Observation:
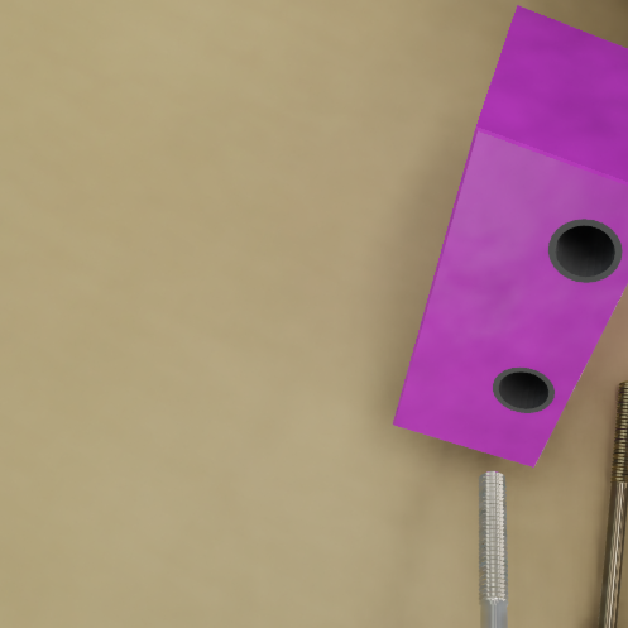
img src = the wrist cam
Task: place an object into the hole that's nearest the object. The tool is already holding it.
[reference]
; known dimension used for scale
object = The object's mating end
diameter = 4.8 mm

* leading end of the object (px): (492, 475)
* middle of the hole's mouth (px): (523, 390)
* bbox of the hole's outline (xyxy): [498, 371, 548, 408]
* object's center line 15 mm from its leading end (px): (493, 552)
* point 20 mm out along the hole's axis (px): (508, 472)
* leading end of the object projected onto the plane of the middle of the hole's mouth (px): (506, 405)
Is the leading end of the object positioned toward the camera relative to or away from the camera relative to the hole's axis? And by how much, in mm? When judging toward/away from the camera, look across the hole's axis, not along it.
away, 4.6 mm
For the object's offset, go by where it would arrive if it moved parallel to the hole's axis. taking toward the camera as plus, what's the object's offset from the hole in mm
-4.6 mm
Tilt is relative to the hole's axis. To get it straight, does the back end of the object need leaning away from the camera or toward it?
Toward the camera
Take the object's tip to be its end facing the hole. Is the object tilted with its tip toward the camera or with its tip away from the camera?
It's tilted 6° with its tip toward the camera.
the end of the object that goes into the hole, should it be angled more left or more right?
right
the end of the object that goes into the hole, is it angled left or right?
left
